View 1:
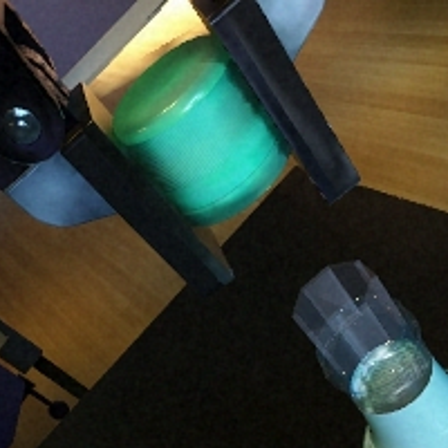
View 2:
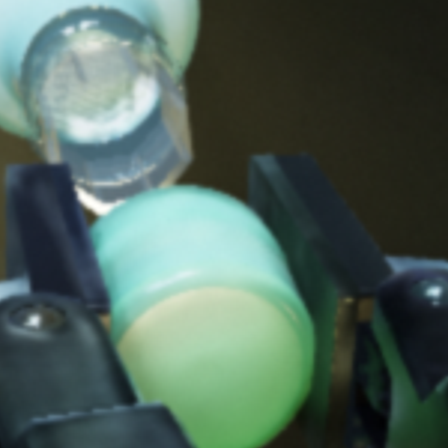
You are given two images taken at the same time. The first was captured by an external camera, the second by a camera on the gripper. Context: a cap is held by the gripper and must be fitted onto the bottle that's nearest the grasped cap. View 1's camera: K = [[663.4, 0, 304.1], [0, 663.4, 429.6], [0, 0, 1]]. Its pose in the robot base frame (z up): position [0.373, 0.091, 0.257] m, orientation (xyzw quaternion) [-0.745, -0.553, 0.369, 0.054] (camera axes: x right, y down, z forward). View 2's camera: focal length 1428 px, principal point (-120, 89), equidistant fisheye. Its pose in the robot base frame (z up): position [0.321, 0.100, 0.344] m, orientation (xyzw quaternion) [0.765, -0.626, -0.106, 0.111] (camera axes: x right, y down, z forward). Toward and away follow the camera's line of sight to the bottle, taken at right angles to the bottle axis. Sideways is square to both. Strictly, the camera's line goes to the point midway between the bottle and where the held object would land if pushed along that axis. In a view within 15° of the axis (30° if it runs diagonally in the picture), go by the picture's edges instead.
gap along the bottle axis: 32.5 mm
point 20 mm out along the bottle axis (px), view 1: (286, 231)
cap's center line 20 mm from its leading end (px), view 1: (165, 84)
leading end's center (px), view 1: (234, 176)
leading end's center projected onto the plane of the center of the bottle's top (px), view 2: (133, 184)
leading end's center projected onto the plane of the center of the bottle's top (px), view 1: (316, 287)
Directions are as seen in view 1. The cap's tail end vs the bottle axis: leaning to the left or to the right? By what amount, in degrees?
0°
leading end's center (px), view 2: (173, 286)
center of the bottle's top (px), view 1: (333, 296)
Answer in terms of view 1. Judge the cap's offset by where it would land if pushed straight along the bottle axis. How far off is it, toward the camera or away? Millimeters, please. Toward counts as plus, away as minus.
-6.0 mm
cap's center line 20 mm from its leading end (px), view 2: (205, 373)
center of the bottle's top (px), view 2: (119, 144)
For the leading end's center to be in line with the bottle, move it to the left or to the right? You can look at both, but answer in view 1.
right
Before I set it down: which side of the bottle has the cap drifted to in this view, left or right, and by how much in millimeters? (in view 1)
Left, 1.7 millimeters
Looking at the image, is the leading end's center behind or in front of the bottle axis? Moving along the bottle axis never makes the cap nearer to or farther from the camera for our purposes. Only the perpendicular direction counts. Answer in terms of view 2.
behind
